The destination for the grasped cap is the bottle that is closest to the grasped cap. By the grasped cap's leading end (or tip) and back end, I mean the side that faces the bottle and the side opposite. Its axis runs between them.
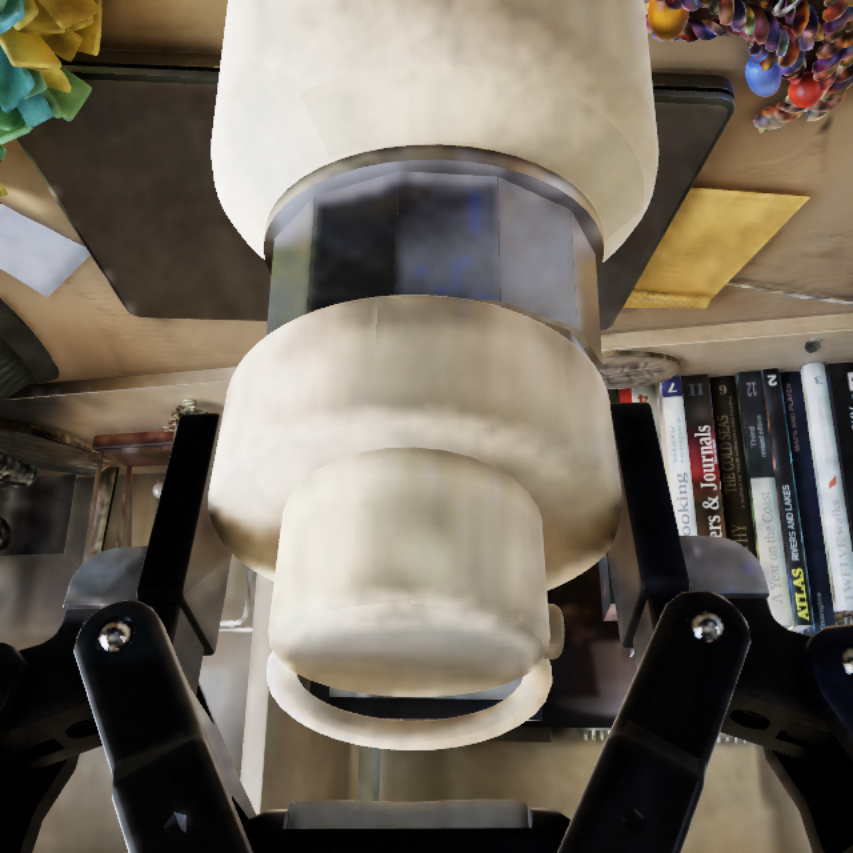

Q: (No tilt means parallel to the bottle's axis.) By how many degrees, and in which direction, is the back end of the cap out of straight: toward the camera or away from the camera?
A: 15°, toward the camera
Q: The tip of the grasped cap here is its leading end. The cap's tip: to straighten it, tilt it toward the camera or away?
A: Toward, by 15°.
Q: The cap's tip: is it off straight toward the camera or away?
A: Away, by 15°.
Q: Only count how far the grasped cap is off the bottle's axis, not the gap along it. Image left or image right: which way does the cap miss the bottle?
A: Image left
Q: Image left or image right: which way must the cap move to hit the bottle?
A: Image right
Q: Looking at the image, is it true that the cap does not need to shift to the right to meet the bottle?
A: No
